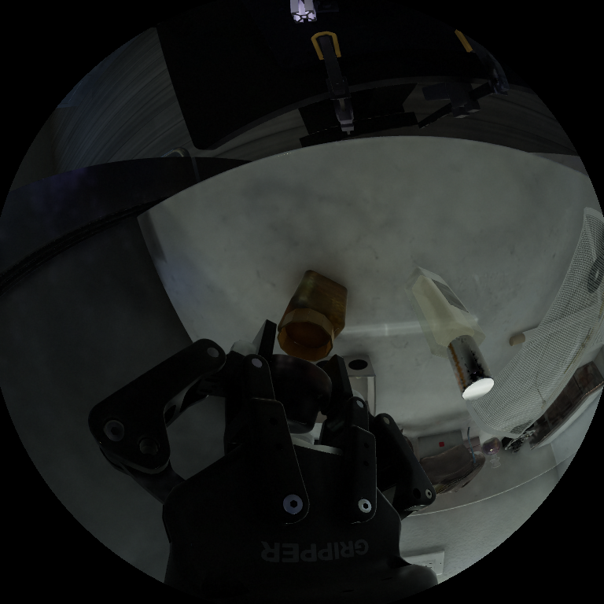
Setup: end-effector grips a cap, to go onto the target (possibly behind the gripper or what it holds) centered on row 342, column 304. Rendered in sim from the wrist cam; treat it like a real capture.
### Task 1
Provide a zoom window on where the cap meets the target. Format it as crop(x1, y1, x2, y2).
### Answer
crop(240, 270, 380, 410)
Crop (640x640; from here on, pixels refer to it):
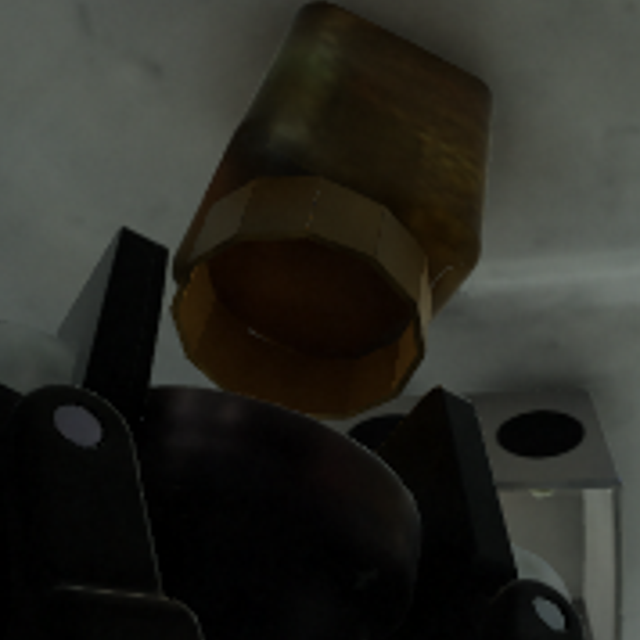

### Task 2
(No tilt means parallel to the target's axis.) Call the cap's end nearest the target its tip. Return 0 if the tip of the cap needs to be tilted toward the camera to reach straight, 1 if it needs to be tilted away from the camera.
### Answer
1

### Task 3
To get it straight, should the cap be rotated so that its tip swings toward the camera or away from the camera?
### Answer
Away from the camera

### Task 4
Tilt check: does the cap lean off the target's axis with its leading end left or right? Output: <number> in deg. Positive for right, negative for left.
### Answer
1

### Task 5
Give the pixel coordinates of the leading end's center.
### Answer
(246, 484)

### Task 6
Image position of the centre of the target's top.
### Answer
(296, 333)

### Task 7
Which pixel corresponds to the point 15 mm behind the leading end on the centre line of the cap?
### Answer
(216, 585)

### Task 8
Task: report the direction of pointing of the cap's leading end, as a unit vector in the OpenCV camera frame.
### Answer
[0.22, -0.61, 0.76]

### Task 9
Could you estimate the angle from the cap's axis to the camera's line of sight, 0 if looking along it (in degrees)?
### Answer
60

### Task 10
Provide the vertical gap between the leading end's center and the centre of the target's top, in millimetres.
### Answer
30

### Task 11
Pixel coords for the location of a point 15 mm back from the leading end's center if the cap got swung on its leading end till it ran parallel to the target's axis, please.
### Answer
(219, 579)

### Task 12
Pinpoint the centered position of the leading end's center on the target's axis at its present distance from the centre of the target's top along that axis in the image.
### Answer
(254, 486)

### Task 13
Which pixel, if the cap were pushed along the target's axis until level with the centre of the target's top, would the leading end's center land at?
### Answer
(289, 332)

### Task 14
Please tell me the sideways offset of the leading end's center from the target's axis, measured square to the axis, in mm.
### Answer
1
